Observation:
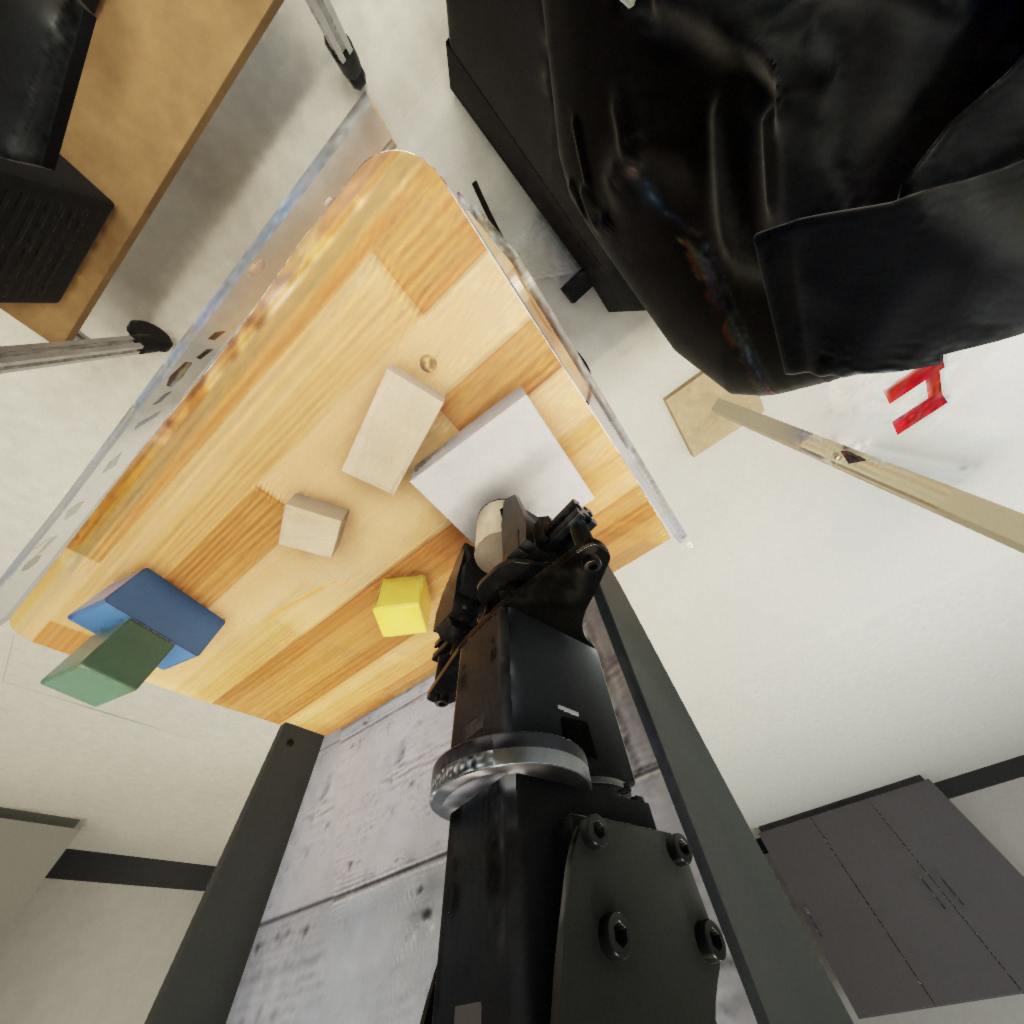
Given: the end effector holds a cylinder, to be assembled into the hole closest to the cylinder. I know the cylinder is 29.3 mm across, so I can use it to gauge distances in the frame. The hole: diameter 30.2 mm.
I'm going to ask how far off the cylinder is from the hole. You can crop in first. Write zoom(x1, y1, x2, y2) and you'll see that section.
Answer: zoom(460, 450, 570, 560)
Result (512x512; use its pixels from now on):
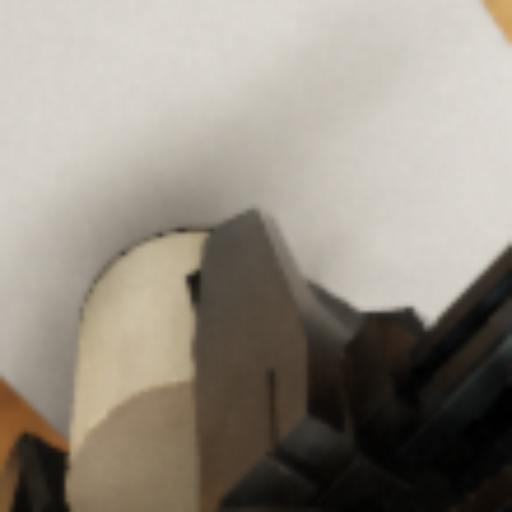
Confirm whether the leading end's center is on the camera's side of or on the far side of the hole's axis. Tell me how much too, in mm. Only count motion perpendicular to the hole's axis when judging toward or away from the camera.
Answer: camera's side, 3 mm
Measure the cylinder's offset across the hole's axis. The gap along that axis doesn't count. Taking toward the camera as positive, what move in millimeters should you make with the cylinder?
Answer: -3 mm
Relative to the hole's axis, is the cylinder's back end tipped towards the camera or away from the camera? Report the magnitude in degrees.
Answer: towards, 0.8 degrees
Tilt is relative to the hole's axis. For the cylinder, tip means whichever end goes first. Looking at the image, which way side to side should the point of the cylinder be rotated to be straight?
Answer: Left
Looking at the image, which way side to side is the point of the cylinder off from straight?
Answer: Right
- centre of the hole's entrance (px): (198, 330)
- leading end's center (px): (201, 334)
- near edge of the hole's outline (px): (183, 228)
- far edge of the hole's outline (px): (211, 424)
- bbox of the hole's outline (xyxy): [78, 226, 315, 426]
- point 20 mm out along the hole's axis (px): (211, 426)
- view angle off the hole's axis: 33.8 degrees
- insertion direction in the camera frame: [-0.10, -0.53, 0.84]
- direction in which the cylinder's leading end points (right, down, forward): [-0.04, -0.52, 0.85]
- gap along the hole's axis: 6 mm
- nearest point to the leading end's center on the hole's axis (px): (201, 355)
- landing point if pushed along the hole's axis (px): (197, 309)
